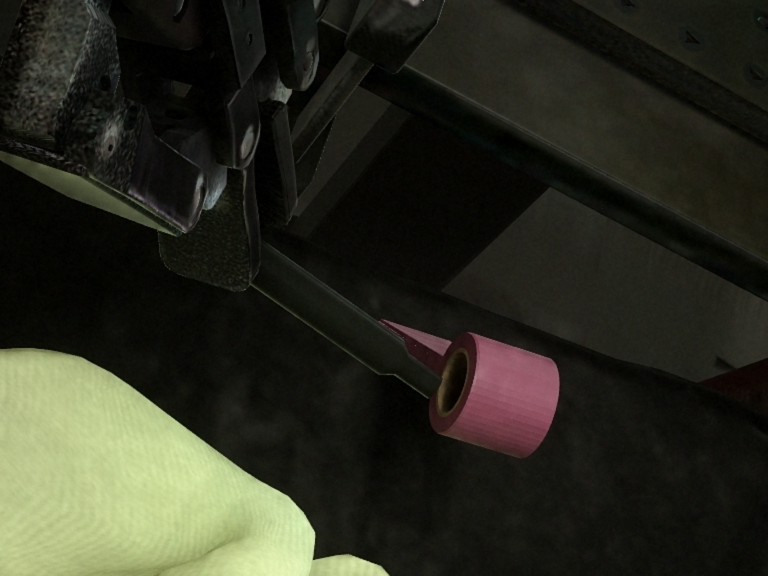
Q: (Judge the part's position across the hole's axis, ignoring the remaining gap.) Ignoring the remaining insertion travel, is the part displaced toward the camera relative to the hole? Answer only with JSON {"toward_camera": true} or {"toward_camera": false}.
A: {"toward_camera": false}
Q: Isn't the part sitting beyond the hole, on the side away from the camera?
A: Yes
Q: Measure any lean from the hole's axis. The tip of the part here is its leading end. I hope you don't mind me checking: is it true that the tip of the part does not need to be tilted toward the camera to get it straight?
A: Yes
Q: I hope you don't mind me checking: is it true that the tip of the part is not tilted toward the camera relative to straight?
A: No
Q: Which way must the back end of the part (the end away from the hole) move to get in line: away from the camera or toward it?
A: Toward it
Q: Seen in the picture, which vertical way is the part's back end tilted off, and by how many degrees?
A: Up, 17°
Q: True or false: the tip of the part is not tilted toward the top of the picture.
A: True
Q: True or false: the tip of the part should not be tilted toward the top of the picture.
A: False
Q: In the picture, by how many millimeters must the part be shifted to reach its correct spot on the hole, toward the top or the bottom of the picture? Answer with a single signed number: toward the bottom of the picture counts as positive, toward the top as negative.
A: -2 mm
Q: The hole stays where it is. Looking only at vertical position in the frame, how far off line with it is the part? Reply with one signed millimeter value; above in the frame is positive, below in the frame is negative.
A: -2 mm
